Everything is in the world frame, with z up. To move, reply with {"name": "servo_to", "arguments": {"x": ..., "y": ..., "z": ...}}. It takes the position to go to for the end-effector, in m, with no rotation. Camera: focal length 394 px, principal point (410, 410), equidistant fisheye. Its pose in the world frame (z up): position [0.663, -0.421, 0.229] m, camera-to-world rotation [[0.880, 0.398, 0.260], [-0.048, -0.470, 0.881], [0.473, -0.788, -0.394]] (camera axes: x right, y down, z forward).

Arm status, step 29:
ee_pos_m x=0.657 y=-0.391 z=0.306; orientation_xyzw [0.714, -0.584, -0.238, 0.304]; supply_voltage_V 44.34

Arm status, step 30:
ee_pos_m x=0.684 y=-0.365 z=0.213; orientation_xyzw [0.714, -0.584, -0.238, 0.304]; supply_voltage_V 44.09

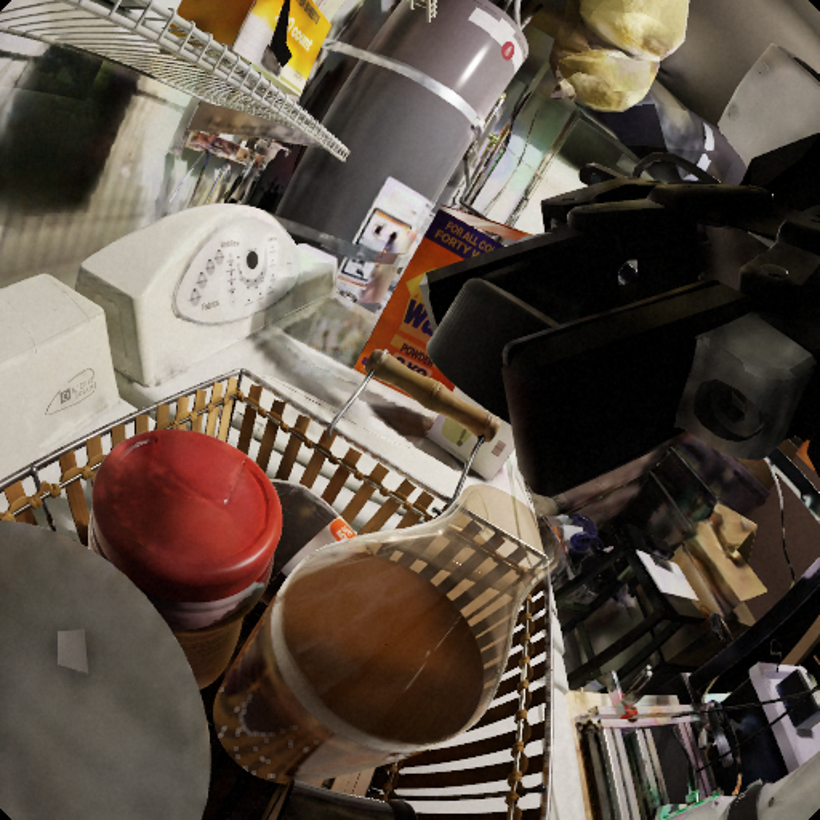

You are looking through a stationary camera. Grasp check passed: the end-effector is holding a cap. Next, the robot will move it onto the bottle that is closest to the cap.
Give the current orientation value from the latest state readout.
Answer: [0.714, -0.584, -0.238, 0.304]

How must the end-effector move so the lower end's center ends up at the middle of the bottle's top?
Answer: {"name": "servo_to", "arguments": {"x": 0.704, "y": -0.366, "z": 0.188}}

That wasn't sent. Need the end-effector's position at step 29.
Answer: x=0.657 y=-0.391 z=0.306

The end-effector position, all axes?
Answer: x=0.684 y=-0.365 z=0.213
